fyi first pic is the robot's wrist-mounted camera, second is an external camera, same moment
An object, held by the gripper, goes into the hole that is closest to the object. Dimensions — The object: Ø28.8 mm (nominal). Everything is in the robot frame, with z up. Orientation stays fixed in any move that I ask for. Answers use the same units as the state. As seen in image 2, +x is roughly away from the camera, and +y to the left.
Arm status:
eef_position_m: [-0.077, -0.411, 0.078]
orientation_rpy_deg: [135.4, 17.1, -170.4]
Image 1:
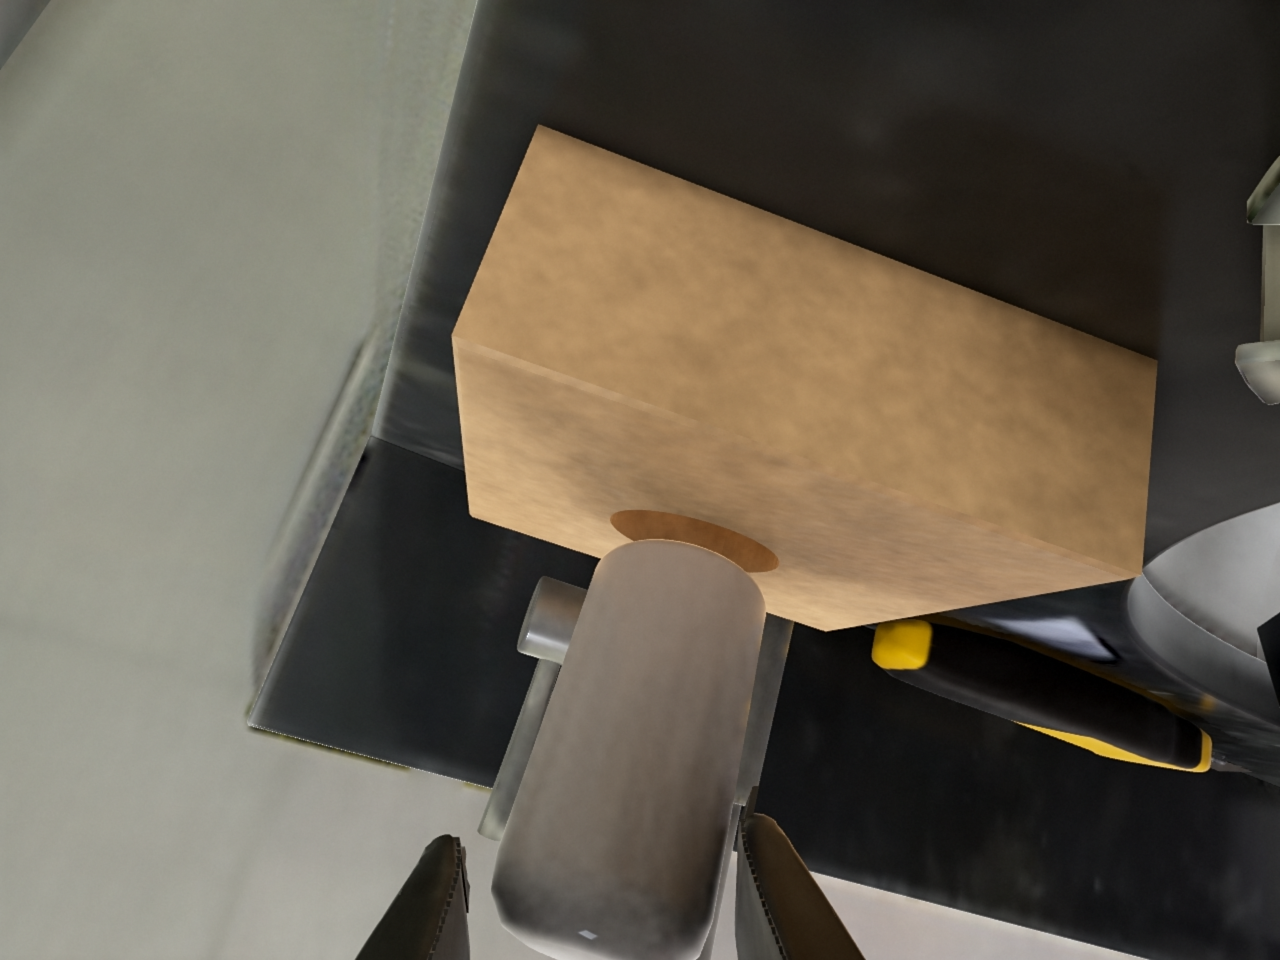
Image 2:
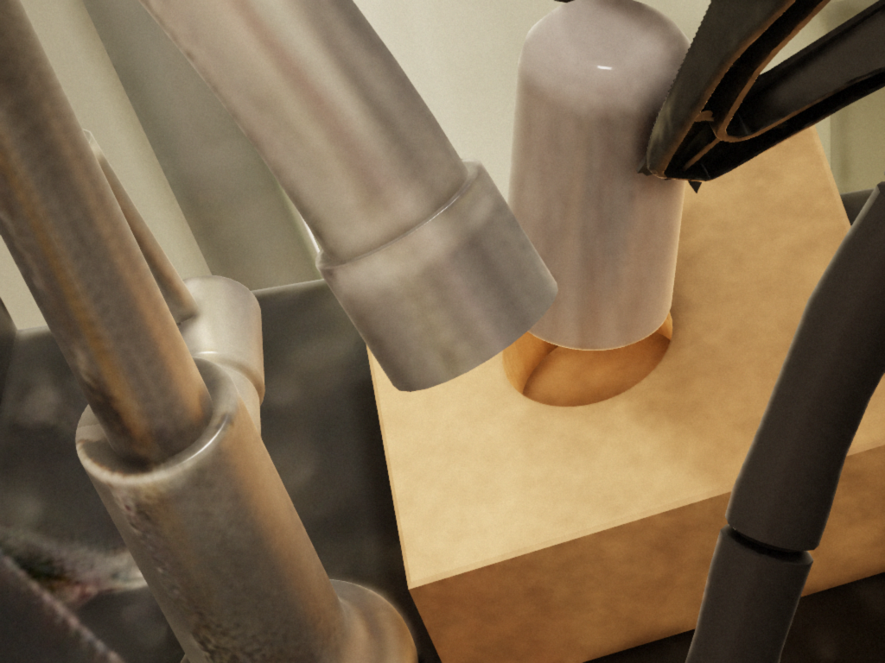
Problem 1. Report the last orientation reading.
[135.4, 17.1, -170.4]
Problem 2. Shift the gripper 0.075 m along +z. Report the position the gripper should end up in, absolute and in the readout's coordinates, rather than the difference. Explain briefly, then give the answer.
Now at [-0.077, -0.411, 0.078]
Move by [0.000, 0.000, 0.075]
x: -0.077 + 0.000 = -0.077
y: -0.411 + 0.000 = -0.411
z: 0.078 + 0.075 = 0.153
So: [-0.077, -0.411, 0.153]
